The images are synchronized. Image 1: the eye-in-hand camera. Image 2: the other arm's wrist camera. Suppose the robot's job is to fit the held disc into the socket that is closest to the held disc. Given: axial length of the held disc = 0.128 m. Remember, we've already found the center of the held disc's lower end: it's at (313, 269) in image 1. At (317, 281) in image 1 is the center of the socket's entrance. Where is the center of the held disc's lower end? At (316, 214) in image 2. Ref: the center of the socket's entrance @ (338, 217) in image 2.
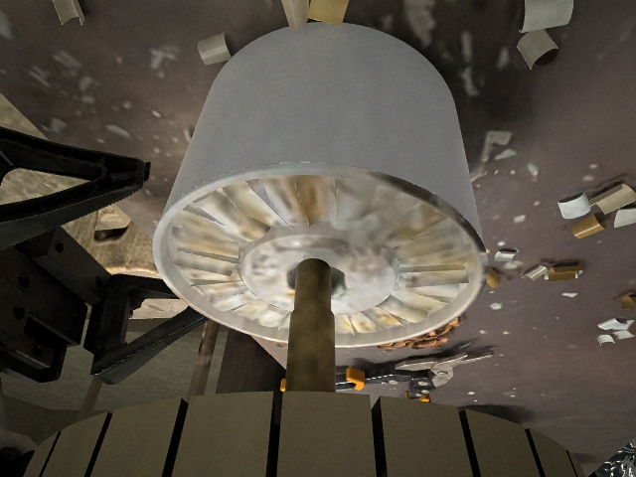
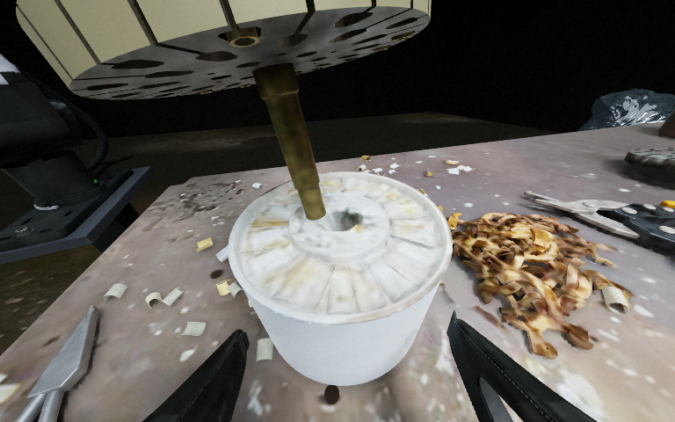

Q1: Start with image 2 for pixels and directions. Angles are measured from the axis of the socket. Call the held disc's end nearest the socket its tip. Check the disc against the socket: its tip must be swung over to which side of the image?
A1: Left
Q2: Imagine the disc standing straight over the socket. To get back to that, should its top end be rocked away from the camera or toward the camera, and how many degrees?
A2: Toward the camera, 5.0 degrees.
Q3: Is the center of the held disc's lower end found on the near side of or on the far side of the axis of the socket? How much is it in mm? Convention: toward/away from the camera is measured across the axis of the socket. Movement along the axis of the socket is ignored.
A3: 1.4 mm to the far side
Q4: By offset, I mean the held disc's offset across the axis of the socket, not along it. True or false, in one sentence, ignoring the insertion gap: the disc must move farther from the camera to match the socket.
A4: False, it must not move farther from the camera.
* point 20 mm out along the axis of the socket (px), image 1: (314, 326)
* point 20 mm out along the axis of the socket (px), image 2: (337, 191)
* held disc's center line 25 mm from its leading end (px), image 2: (305, 178)
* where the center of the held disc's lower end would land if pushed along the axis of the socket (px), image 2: (316, 218)
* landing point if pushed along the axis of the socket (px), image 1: (314, 262)
